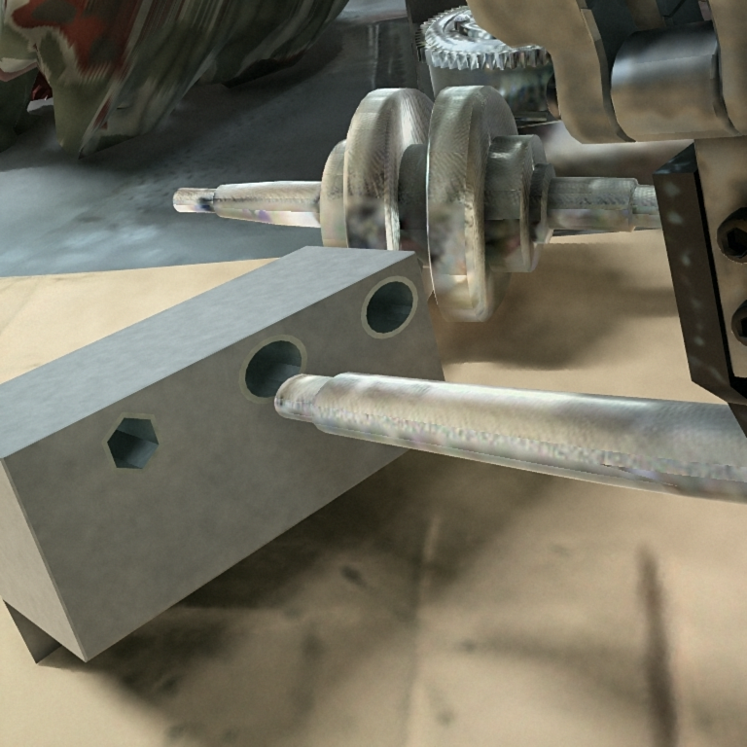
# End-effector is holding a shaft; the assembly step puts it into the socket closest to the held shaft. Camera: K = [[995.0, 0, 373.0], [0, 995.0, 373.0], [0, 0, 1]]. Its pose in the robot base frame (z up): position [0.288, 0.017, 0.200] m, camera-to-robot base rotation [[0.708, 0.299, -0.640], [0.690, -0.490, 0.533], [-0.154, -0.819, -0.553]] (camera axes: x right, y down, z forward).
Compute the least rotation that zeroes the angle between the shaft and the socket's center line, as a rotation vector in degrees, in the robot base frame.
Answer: [0, 4, -1]
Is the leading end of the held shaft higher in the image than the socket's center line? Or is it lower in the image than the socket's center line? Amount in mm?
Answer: lower, 5 mm
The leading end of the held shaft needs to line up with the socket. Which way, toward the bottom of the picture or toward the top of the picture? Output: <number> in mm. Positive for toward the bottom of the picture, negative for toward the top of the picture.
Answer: -5
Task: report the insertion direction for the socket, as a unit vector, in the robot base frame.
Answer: [-0.98, 0.00, -0.20]
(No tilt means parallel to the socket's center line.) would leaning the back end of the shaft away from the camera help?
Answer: yes
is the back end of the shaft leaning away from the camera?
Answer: no
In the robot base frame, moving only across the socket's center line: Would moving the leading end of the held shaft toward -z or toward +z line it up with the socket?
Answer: +z
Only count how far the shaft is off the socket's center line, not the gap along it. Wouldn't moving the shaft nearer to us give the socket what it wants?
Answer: No
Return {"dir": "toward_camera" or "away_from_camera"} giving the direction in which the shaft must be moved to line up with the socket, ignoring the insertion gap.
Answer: {"dir": "away_from_camera"}
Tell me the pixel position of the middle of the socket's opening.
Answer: (273, 368)
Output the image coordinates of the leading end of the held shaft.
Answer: (296, 395)
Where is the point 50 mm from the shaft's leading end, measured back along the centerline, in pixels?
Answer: (454, 417)
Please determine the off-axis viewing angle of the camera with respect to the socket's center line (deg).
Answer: 37°
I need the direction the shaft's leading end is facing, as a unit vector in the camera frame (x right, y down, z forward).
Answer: [-0.65, -0.06, 0.76]
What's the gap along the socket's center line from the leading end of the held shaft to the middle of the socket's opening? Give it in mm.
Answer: 17 mm
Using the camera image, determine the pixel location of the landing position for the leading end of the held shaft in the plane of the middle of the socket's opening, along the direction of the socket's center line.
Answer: (253, 385)
